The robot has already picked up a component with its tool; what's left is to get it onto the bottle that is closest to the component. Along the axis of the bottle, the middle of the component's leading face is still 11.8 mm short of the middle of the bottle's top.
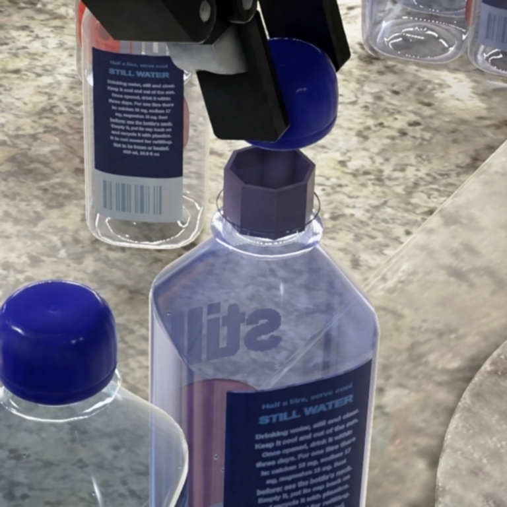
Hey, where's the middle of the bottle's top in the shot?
[269, 166]
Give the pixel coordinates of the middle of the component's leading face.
[282, 120]
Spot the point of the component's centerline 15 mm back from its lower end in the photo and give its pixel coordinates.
[281, 77]
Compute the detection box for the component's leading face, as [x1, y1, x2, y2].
[228, 89, 336, 152]
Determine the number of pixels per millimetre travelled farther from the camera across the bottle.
1.9
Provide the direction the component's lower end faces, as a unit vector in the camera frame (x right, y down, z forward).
[0.02, 0.76, 0.65]
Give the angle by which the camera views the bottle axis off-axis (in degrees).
57
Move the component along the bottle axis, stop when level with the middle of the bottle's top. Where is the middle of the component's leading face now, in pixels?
[281, 154]
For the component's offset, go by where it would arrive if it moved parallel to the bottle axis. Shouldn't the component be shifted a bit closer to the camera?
Yes
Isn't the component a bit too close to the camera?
No
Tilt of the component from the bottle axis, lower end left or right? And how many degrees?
3 deg right
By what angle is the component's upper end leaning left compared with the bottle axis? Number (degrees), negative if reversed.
3
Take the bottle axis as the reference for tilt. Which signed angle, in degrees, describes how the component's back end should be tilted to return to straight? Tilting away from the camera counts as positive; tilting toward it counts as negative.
+5°
